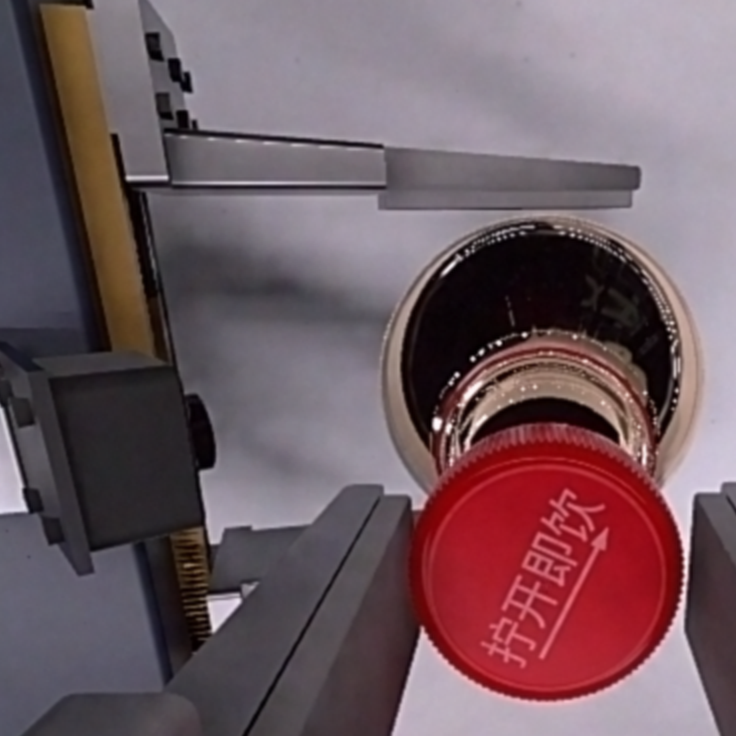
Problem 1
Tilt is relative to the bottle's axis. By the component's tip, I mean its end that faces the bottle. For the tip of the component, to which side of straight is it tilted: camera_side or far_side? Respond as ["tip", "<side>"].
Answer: ["tip", "far_side"]

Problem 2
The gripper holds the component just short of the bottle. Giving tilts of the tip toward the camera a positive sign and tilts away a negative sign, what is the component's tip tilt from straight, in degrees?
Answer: -6°

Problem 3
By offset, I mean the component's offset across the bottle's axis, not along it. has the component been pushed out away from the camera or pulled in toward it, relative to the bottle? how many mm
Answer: pushed out away from the camera, 6.0 mm

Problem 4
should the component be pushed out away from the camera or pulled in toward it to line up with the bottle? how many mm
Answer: pulled in toward the camera, 6.0 mm
